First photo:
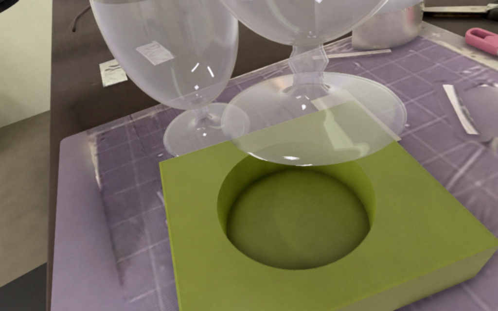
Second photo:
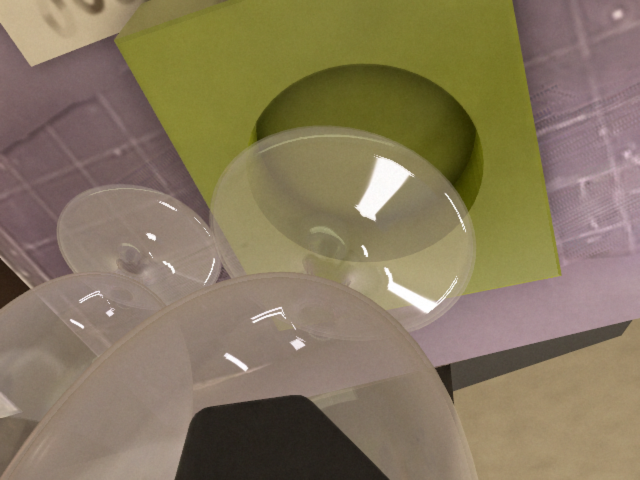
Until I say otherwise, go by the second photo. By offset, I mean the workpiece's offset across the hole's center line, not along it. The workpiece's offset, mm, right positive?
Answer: -6 mm
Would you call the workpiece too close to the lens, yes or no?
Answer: Yes
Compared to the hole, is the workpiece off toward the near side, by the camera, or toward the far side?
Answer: Toward the near side, 8 mm.
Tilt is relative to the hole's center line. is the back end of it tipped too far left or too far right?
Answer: left
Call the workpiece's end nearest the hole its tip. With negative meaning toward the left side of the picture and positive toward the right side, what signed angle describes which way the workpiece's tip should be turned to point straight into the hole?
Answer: -8°
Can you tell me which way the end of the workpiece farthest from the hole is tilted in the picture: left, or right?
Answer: Left
